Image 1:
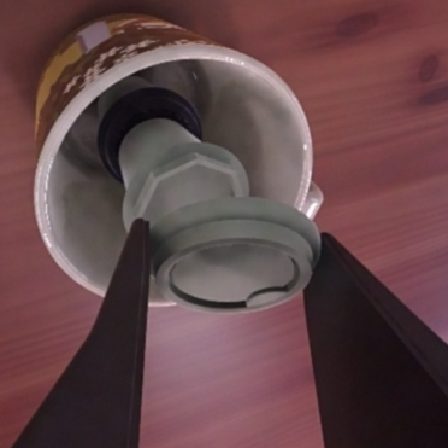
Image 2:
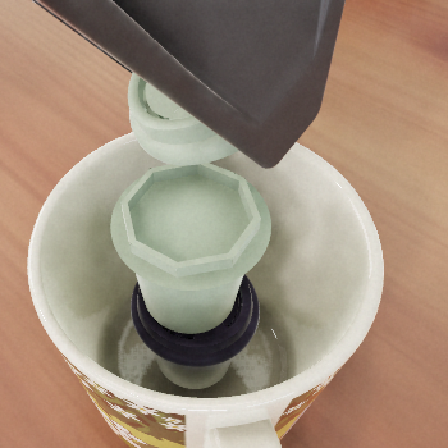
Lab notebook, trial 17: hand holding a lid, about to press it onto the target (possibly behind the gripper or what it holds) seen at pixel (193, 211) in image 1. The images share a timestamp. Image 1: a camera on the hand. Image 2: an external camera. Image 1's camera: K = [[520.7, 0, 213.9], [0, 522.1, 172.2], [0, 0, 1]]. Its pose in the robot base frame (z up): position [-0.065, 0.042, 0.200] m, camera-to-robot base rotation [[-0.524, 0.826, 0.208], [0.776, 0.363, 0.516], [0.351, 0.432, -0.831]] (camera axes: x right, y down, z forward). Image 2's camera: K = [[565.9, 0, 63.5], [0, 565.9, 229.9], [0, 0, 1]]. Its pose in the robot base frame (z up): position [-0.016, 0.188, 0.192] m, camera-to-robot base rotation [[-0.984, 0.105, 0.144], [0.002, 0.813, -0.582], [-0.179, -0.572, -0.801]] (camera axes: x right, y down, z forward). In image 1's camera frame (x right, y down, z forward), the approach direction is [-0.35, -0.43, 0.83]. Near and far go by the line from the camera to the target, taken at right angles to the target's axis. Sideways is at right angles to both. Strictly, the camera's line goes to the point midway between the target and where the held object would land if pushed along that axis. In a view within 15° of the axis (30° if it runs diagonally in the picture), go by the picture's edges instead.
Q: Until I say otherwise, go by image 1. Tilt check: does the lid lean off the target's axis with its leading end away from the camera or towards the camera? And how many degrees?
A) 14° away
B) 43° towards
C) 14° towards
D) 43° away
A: C
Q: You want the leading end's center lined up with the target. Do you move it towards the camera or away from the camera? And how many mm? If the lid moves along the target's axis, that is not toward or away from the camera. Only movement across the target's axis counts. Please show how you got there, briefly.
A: Image 1: leading end at (231, 248), target at (193, 211)
Image 2: leading end at (218, 82), target at (188, 210)
Let g be the gap along the axis, d the offset away from image 1's camera, and s the offset to the right in image 1
s ≈ 2.5 mm
In image 1 it looks 10.6 mm out along the axis: 0.59 g + 0.81 d - 0.01 s = 10.6
In image 2 it looks 23.4 mm out along the axis: 0.6 g - 0.74 d - 0.29 s = 23.4
Solving: g = 29.7 mm, d = -8.5 mm
Answer: 8.5 mm away
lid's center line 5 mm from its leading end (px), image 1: (233, 270)
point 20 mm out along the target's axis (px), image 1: (221, 255)
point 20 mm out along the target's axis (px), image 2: (188, 148)
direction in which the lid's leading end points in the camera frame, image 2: [0.63, 0.47, 0.62]
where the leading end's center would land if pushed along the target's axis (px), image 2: (213, 185)
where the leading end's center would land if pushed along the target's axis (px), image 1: (187, 183)
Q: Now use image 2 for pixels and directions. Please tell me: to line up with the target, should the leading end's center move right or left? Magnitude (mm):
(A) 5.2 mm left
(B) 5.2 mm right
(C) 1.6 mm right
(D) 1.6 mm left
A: A
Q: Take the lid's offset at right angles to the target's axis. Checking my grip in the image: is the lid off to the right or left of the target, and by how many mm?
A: Right, 5.2 mm
